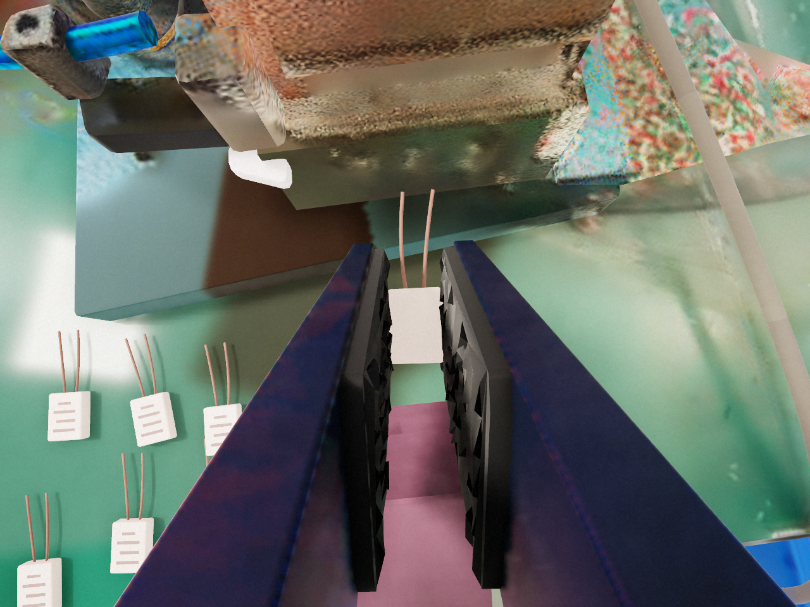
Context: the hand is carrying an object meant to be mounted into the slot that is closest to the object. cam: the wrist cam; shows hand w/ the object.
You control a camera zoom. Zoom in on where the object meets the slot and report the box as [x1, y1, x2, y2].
[280, 210, 610, 540]
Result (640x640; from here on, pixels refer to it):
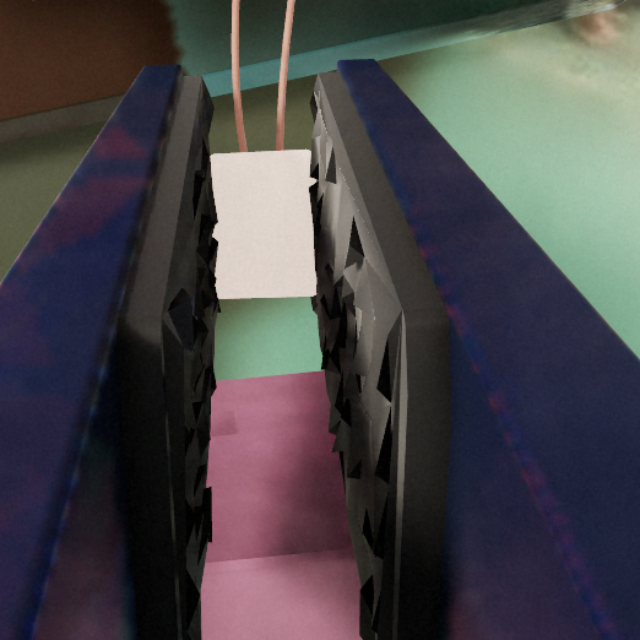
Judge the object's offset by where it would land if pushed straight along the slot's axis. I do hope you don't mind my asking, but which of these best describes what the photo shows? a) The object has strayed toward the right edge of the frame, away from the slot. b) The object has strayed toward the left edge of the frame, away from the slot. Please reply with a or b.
a
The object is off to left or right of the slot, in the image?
Right
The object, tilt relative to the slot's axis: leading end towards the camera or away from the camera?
Towards
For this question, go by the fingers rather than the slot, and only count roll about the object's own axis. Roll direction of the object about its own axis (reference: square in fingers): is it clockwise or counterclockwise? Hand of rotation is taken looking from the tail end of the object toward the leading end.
Clockwise
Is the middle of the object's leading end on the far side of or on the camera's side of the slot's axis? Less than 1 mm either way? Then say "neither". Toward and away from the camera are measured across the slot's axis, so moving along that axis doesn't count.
Camera's side
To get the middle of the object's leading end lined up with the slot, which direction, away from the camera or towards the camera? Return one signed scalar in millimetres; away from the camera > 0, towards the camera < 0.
3.3
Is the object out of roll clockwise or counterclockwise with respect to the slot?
Clockwise
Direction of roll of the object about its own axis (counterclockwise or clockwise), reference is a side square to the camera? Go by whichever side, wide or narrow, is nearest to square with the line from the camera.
Clockwise
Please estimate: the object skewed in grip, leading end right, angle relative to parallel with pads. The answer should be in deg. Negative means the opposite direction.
0
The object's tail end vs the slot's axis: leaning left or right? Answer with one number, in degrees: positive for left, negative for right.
-4
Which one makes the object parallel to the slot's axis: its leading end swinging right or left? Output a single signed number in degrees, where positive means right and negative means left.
4
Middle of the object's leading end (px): [266, 297]
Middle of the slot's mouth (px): [186, 426]
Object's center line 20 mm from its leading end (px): [260, 101]
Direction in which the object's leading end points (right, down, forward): [0.03, 1.00, -0.08]
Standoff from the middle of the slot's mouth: 14.9 mm
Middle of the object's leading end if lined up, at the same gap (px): [171, 296]
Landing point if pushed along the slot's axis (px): [279, 430]
